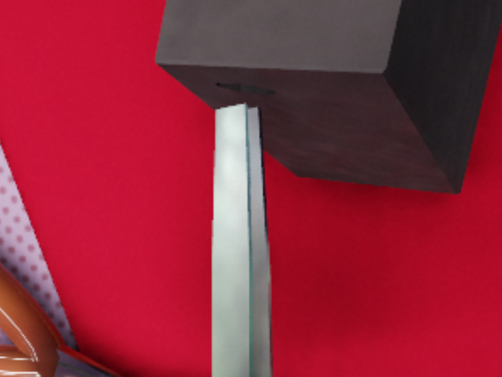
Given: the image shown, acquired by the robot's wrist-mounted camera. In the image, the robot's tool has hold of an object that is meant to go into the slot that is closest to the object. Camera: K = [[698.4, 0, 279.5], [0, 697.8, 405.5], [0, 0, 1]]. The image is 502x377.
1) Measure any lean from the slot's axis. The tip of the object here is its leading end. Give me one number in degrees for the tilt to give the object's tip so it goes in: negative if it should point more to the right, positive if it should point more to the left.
-12°
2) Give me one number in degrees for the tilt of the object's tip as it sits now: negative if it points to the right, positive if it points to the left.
+12°
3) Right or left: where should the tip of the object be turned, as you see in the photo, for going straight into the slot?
right
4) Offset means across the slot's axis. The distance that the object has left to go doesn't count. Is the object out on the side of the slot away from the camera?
No
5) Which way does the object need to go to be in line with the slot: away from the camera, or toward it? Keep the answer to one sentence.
It needs to go away from the camera.
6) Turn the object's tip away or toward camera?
toward
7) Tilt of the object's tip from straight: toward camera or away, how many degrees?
Away, 8°
